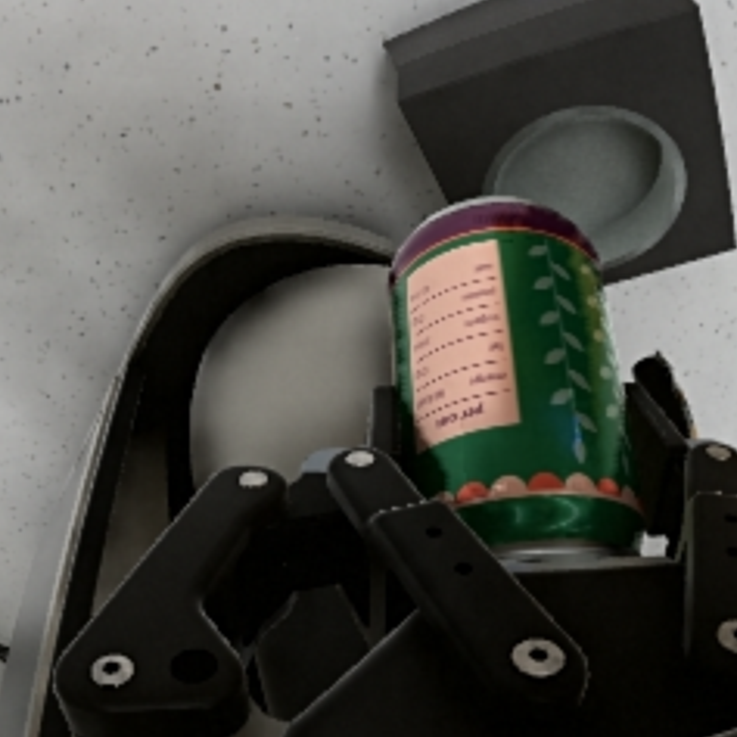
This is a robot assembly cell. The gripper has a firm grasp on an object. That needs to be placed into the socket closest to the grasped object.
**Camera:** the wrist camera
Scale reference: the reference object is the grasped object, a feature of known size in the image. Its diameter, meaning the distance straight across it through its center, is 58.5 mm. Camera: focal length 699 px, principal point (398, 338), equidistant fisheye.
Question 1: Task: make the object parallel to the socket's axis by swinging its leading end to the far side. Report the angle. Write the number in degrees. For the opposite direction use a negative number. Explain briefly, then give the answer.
Leading end at (492, 264)
50 mm back along its center line: (510, 420)
If it were straight, that would be at (507, 411)
The difference has a component of 10.4 px to the far side
At about 2.5 px/mm, that's 10.4 / 2.5 = 4.2 mm
Its rear end leans asin(4.2 / 50) = 5° that way, so its leading end points to the near side
Answer: 5

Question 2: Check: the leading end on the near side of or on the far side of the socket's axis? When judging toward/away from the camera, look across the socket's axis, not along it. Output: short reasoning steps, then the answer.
Leading end at (492, 264), socket at (586, 196)
Gap along the axis ≈ 36.6 mm
Pushed straight in, it lands at (483, 187)
Its miss has a component of 29.8 px to the near side
Scale that way ≈ 2.49 px/mm
Offset = 29.8 / 2.49 = 12.0 mm
Answer: near side

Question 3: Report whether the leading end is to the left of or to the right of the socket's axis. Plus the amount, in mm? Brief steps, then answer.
Leading end at (492, 264), socket at (586, 196)
Gap along the axis ≈ 36.6 mm
Pushed straight in, it lands at (483, 187)
Its miss has a component of 98.8 px left
Scale that way ≈ 3.1 px/mm
Offset = 98.8 / 3.1 = 31.9 mm
Answer: 31.9 mm left
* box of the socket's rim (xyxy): [493, 116, 675, 266]
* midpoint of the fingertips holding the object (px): (504, 413)
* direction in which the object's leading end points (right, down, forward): [0.00, -0.80, 0.61]
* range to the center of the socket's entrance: 23.0 cm
